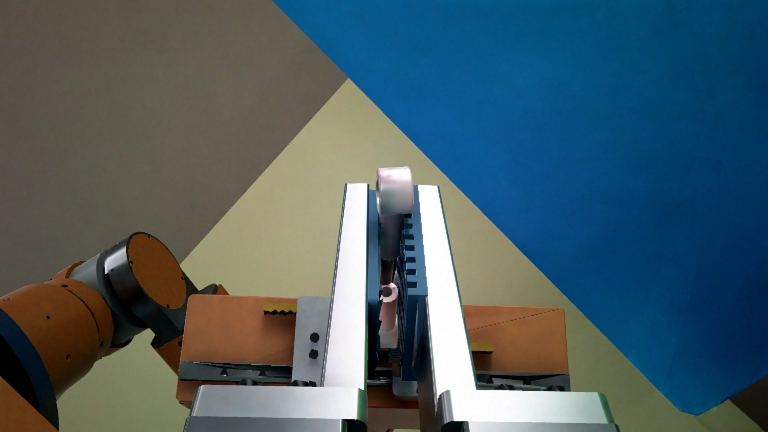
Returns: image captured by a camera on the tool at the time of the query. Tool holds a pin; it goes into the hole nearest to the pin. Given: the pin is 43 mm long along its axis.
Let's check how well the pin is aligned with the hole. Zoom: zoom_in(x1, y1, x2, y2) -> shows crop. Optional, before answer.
zoom_in(320, 180, 450, 310)
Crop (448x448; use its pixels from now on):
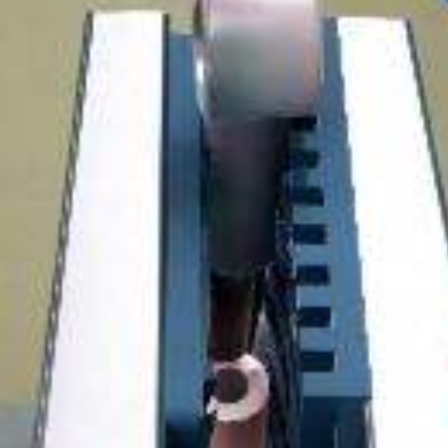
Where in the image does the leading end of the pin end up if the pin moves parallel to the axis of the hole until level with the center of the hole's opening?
[218, 405]
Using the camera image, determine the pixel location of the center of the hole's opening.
[228, 386]
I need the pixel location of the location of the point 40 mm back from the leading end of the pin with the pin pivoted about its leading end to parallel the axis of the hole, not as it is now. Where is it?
[260, 32]
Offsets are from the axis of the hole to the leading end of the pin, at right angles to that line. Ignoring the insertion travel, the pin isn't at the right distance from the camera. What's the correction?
Move it farther from the camera.
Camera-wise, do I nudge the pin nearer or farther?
farther
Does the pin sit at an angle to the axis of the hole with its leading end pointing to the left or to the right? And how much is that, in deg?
Right, 1 degree
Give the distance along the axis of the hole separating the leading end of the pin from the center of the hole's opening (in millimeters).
9.4 mm
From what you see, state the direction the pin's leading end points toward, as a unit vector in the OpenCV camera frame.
[-0.05, 0.59, 0.81]
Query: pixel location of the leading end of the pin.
[225, 346]
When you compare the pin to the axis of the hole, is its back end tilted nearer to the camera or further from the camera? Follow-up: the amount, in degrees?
Further, 2 degrees
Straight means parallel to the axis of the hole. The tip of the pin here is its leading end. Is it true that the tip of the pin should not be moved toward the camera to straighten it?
Yes
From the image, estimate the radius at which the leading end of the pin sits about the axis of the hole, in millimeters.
1.9 mm
